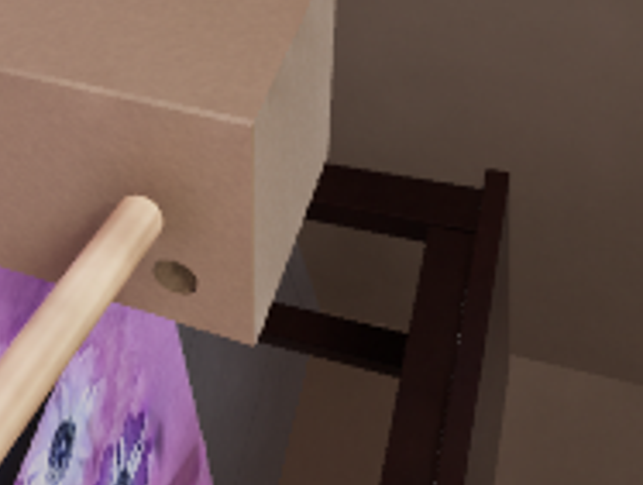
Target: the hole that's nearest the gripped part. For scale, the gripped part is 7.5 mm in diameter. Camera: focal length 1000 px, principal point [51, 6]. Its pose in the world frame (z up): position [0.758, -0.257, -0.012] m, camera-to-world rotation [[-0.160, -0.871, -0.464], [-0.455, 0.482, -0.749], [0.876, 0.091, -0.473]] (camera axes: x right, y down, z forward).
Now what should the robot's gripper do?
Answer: Swing the gripped part's rear end 5 degrees right and 8 degrees farther from the camera, pivoting on its leading end. Move the gripped part 9.4 mm right and 16.3 mm farther from the camera. Then slide it straight in.
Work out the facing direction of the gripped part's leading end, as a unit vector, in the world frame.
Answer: [-0.09, -1.00, 0.02]
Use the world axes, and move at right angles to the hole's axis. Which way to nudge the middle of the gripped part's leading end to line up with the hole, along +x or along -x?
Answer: -x
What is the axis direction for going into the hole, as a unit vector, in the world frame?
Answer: [0.07, -1.00, 0.00]
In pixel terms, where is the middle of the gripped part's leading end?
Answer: [142, 213]
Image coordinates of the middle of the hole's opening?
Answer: [175, 277]
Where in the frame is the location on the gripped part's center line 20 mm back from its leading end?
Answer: [85, 291]
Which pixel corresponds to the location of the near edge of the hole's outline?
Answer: [182, 264]
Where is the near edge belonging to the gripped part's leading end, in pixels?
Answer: [150, 197]
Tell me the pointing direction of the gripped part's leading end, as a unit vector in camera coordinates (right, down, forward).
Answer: [0.48, -0.40, 0.78]
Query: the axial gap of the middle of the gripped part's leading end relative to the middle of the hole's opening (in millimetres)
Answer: 4.3
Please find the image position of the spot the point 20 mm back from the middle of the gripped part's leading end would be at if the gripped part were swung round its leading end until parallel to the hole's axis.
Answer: [91, 307]
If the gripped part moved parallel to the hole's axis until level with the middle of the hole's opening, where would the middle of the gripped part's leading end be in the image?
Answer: [152, 195]
